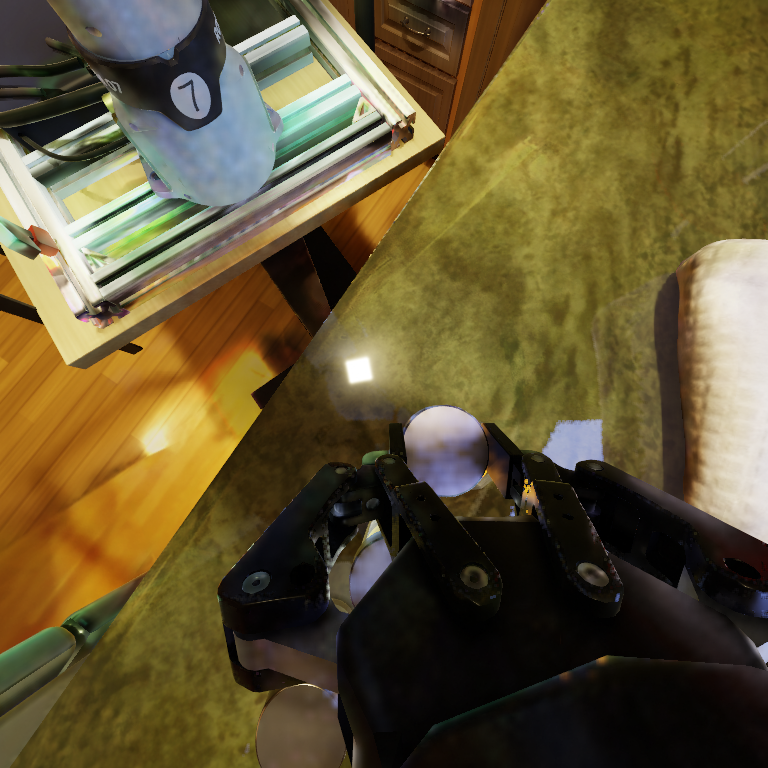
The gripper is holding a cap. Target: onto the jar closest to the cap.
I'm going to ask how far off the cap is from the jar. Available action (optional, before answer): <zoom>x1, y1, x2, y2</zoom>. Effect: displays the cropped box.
<zoom>340, 330, 550, 540</zoom>
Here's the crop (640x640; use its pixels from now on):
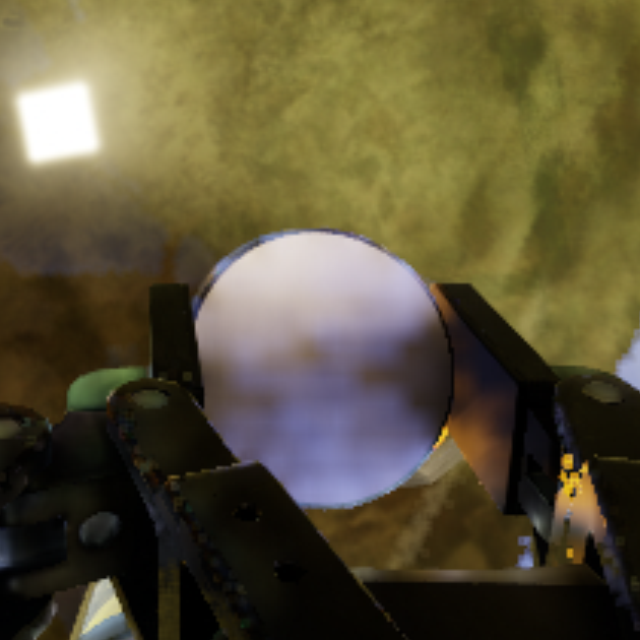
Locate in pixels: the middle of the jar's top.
(385, 375)
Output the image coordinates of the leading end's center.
(306, 359)
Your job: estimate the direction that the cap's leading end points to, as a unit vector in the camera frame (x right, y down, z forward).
[0.05, 0.18, 0.98]
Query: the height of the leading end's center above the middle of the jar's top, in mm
3 mm
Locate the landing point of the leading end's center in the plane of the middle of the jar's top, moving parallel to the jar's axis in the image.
(303, 358)
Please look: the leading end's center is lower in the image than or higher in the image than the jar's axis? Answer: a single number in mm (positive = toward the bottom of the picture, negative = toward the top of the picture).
-3
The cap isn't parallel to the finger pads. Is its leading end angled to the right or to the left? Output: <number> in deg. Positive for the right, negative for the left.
4
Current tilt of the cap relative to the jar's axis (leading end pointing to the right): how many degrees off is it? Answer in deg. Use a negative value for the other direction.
3
